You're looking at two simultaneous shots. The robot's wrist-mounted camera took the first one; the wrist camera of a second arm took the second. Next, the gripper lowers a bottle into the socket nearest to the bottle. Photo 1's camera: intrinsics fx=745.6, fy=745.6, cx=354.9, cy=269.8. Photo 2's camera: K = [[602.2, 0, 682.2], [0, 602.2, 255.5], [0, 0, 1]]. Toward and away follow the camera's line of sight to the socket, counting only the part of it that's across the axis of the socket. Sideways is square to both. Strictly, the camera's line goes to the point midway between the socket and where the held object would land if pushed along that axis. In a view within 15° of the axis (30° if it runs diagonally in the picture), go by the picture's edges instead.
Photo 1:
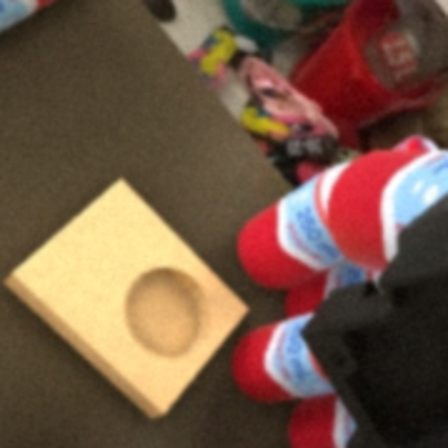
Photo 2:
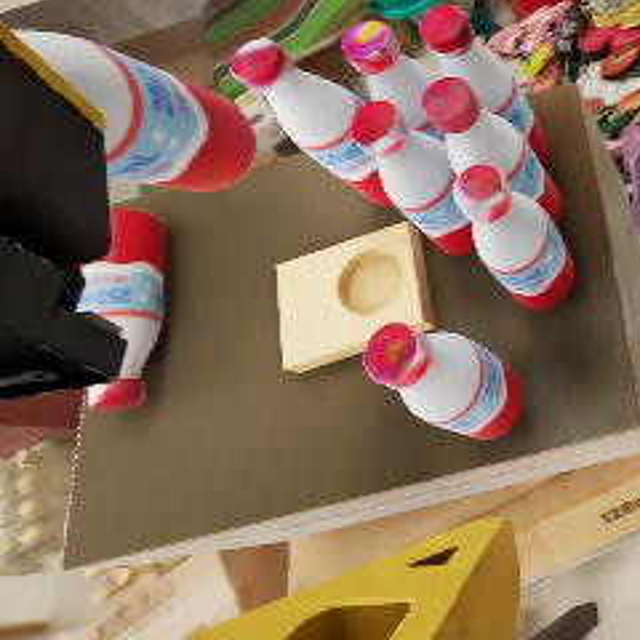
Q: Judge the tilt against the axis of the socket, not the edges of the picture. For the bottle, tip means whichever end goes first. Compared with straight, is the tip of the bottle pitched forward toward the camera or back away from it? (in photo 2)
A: The tip is pitched back away from the camera.
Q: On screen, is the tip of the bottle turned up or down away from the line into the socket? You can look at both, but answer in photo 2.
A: up
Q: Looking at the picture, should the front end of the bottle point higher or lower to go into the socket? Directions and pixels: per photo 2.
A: lower
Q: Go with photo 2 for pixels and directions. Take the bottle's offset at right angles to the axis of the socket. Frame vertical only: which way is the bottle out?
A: Toward the top
